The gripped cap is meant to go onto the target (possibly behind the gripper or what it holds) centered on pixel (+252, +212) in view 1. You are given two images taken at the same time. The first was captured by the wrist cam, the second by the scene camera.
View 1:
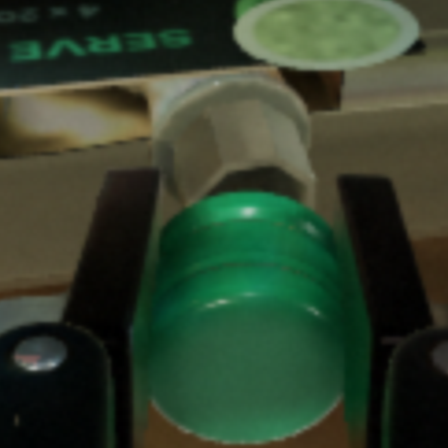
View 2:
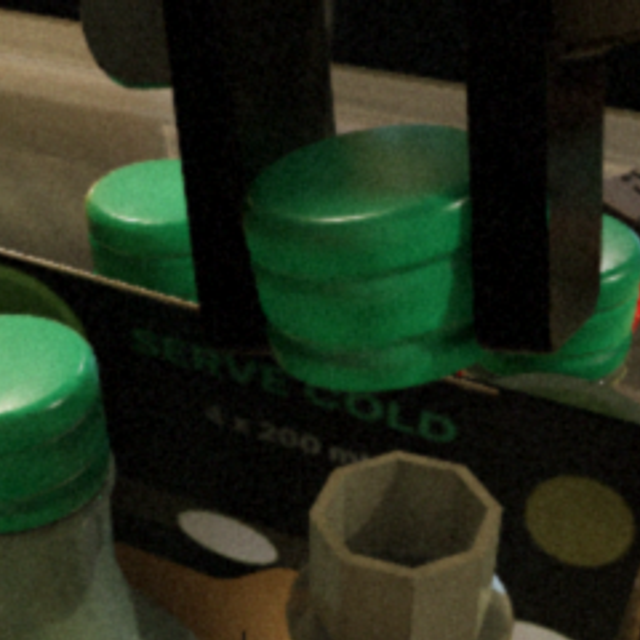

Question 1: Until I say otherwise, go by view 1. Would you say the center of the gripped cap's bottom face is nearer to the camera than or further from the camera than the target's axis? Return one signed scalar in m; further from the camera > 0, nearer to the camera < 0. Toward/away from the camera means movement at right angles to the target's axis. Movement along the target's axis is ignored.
-0.008
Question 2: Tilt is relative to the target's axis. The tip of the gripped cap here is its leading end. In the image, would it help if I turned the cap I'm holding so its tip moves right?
No
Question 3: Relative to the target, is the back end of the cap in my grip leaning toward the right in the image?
No
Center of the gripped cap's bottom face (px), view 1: (245, 264)
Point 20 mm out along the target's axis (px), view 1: (285, 318)
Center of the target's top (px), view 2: (404, 510)
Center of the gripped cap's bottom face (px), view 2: (393, 328)
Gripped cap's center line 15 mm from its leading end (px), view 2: (368, 190)
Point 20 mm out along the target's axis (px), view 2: (415, 352)
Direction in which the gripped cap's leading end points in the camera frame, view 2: [0.21, 0.80, 0.56]
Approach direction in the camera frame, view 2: [0.01, 0.77, 0.64]
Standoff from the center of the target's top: 0.017 m
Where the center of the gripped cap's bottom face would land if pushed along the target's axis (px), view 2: (387, 459)
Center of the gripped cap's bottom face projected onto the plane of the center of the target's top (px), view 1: (220, 176)
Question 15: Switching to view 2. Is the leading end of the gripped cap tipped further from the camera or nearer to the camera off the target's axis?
Nearer
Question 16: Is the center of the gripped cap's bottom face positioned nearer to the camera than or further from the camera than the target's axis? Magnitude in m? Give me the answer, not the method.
Further, 0.009 m
